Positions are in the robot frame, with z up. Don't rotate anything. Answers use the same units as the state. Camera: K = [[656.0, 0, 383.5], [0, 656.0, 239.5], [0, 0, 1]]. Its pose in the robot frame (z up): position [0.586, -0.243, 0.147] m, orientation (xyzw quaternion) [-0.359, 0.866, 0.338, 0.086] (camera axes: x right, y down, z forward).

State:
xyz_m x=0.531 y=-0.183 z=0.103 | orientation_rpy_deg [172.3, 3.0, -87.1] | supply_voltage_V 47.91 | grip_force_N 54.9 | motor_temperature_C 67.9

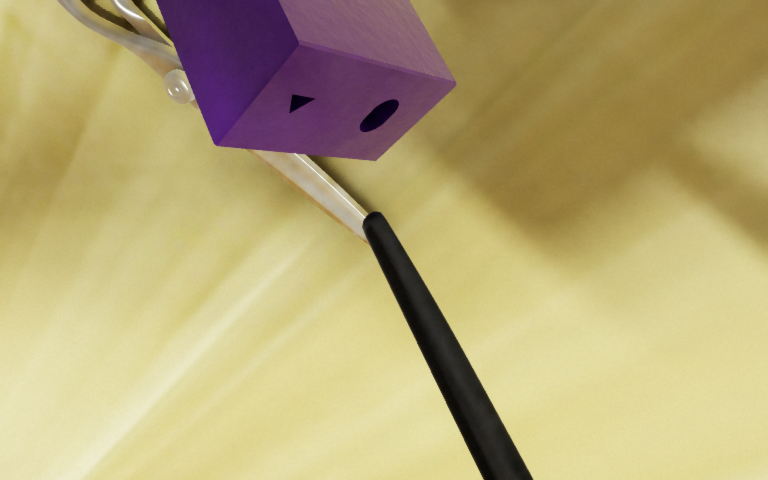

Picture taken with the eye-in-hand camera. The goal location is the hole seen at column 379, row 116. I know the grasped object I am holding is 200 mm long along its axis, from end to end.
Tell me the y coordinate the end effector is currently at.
-0.183
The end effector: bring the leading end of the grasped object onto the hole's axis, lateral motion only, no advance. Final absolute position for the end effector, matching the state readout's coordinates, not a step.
x=0.531 y=-0.193 z=0.102
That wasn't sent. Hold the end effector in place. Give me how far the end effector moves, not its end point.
x=0.000 y=0.000 z=0.000
